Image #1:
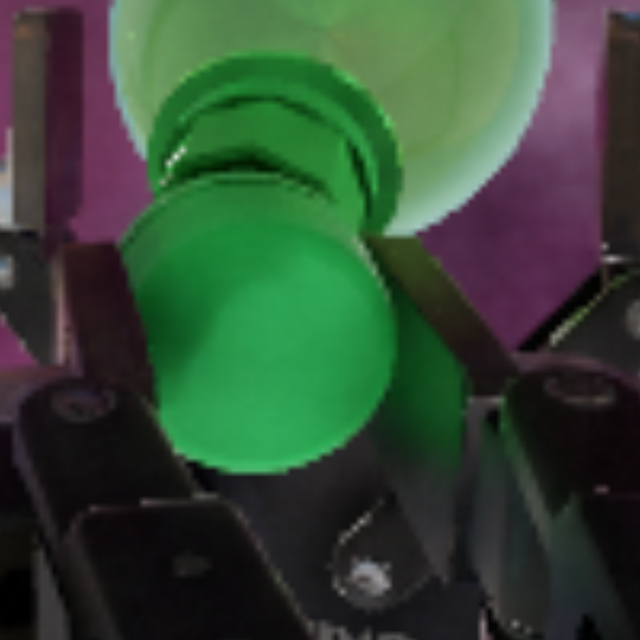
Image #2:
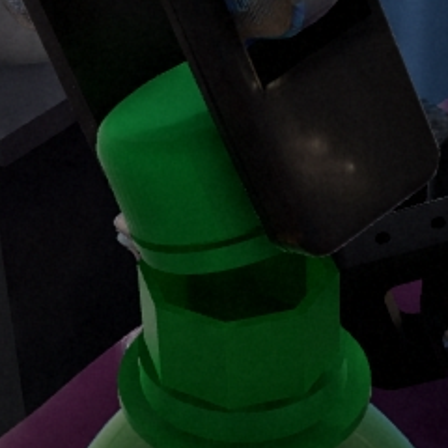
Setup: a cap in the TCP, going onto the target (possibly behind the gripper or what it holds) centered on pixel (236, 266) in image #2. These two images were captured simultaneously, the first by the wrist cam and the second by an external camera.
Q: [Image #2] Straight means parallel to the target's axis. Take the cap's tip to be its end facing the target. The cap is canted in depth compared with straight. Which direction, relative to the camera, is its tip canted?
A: Toward the camera
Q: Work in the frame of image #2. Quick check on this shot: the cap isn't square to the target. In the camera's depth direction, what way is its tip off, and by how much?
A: Toward the camera, 10.5°
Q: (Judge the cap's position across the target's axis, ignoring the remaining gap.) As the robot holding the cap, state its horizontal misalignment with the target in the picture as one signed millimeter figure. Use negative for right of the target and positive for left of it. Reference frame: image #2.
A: -2 mm
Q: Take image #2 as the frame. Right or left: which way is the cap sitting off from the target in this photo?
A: right
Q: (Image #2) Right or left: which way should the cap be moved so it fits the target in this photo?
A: left
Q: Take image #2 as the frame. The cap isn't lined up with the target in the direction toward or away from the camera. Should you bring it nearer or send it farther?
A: Nearer
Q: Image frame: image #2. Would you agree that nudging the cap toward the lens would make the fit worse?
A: No
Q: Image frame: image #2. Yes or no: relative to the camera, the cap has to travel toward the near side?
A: Yes
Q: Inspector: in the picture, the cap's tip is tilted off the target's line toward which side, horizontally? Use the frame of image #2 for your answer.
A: Right
